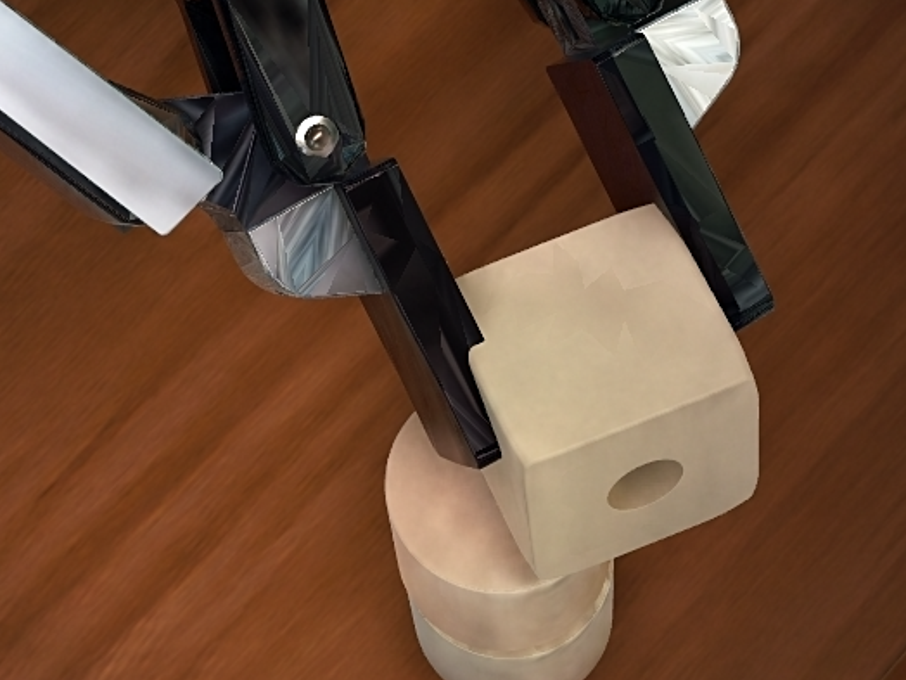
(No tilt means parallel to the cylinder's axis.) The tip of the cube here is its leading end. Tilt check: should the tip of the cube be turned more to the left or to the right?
left
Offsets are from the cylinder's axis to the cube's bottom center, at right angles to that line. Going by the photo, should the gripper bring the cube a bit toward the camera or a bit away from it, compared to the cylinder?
A bit toward the camera, 2 mm.
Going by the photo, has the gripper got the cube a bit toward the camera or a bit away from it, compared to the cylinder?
A bit away from the camera, 2 mm.
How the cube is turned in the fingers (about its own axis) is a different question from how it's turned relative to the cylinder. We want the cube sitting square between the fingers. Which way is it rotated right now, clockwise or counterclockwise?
Right now it's rotated clockwise, by 8°.
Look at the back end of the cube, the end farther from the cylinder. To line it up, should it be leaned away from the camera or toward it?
Toward it
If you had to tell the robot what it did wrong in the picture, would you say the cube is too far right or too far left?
I'd say it's too far right.
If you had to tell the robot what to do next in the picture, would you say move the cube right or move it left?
I'd say move it left.
